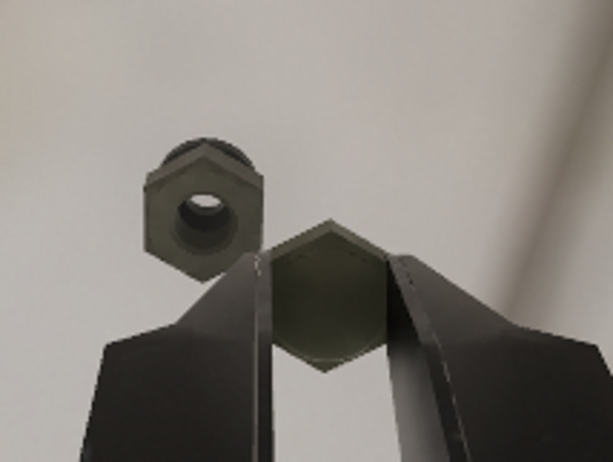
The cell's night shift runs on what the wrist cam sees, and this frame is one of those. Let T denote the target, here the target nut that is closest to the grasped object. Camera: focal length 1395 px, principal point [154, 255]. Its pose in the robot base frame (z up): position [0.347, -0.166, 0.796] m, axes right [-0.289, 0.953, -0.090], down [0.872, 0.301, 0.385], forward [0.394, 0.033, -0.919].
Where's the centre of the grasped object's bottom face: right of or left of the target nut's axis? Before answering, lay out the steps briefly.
Leading end at [326, 287], target nut at [203, 223]
Gap along the axis ≈ 24.5 mm
Pushed straight on, it lands at [321, 200]
Its miss has a component of 116.7 px right
Scale that way ≈ 8.64 px/mm
Offset = 116.7 / 8.64 = 13.5 mm
So: right

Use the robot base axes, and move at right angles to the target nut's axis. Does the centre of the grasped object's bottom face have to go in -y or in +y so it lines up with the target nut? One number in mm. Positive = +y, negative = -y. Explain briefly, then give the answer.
Move right ≈ -13.5 mm, along [-0.27, 0.96, 0.00]
Move away from the camera ≈ 3.6 mm, along [0.96, 0.27, 0.00]
y: -13.5 × 0.96 + 3.6 × 0.27 = -12.0 mm
So: -12.0

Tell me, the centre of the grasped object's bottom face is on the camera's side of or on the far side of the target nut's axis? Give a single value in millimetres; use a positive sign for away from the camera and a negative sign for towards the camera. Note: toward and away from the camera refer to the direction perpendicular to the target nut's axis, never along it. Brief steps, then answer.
Leading end at [326, 287], target nut at [203, 223]
Gap along the axis ≈ 24.5 mm
Pushed straight on, it lands at [321, 200]
Its miss has a component of 28.7 px towards the camera
Scale that way ≈ 8.07 px/mm
Offset = 28.7 / 8.07 = 3.6 mm
So: -3.6

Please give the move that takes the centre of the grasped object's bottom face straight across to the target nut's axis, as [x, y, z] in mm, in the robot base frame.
[7.1, -12.0, 0.0]

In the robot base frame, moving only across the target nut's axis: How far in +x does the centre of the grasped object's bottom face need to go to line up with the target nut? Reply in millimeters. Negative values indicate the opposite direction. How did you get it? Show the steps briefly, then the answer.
Move right ≈ -13.5 mm, along [-0.27, 0.96, 0.00]
Move away from the camera ≈ 3.6 mm, along [0.96, 0.27, 0.00]
x: -13.5 × -0.27 + 3.6 × 0.96 = 7.1 mm
So: 7.1

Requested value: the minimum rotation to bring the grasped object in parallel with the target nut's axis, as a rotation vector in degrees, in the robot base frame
[1, 2, 0]
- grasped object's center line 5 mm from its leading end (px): [328, 307]
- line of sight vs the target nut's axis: 22°
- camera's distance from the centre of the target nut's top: 16.3 cm
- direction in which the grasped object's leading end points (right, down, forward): [0.07, -0.36, 0.93]
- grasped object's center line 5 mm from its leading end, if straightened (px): [327, 308]
